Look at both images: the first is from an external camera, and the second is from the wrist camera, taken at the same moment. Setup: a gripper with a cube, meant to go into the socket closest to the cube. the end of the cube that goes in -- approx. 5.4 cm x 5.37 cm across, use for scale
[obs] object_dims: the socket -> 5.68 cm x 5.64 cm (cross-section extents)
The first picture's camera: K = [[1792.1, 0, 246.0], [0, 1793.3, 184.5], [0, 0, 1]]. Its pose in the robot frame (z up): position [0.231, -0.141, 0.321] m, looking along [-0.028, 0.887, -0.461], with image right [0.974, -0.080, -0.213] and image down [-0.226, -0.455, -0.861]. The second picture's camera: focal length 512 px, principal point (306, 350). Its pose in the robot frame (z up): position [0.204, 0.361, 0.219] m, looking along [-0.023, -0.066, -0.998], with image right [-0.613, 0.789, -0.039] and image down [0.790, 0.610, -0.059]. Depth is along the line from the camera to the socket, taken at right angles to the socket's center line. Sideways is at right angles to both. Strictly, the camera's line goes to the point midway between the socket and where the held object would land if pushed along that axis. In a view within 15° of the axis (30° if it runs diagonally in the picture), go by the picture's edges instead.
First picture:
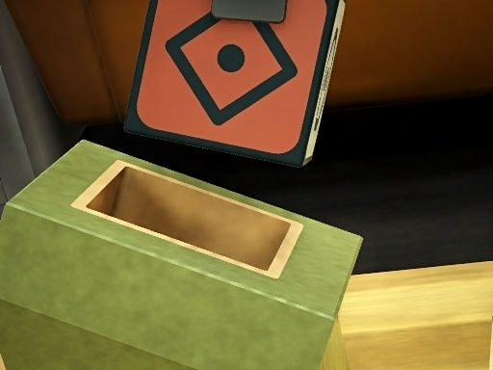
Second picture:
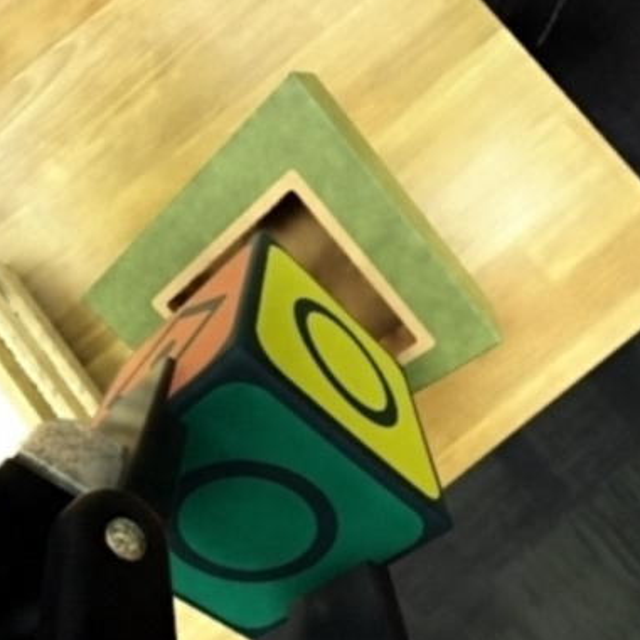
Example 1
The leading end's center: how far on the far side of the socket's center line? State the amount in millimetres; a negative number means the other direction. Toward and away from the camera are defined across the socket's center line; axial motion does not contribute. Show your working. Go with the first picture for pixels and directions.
The first picture: leading end at (221, 147), socket at (193, 215)
The second picture: leading end at (265, 364), socket at (286, 322)
Let g be the gap along the axis, d the offset away from the first picture's camera, and s the offset to the right in the first picture
s ≈ 1.8 mm
In the first picture it looks 22.2 mm out along the axis: 0.96 g + 0.28 d = 22.2
In the second picture it looks 1.0 mm across the axis (right is positive): 0.97 d - 0.23 s = 1.0
Solving: g = 22.7 mm, d = 1.5 mm
Answer: 1.5
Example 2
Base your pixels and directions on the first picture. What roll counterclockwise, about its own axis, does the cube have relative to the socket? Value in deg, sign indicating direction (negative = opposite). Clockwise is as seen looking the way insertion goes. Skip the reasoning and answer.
1
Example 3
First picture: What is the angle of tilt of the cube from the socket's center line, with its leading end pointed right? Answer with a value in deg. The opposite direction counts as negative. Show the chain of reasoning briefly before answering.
Leading end at (221, 147)
30 mm back along its center line: (240, 50)
If it were straight, that would be at (251, 54)
The difference has a component of 11.5 px left
At about 3.34 px/mm, that's 11.5 / 3.34 = 3.4 mm
Its tail end leans asin(3.4 / 30) = 7° that way, so its leading end points right
Answer: 7
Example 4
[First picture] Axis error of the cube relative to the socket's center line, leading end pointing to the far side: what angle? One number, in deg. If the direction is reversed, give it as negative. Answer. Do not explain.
-12
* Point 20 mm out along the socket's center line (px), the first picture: (212, 155)
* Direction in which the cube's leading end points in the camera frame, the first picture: [-0.20, 0.98, 0.06]
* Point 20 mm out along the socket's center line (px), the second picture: (268, 352)
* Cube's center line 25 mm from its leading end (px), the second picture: (259, 423)
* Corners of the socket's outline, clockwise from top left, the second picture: (165, 305), (291, 187), (419, 341), (283, 428)
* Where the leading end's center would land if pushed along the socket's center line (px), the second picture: (286, 329)
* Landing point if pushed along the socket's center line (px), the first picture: (198, 216)
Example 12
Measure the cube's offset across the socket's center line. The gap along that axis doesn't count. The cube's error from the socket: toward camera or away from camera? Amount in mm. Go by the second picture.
Away from camera, 2.1 mm.
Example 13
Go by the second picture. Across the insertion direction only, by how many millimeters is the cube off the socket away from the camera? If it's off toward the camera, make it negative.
+2.1 mm
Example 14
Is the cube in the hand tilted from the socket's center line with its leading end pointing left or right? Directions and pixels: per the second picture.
Left
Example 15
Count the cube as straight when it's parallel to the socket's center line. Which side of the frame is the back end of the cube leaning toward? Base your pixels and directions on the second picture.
Right
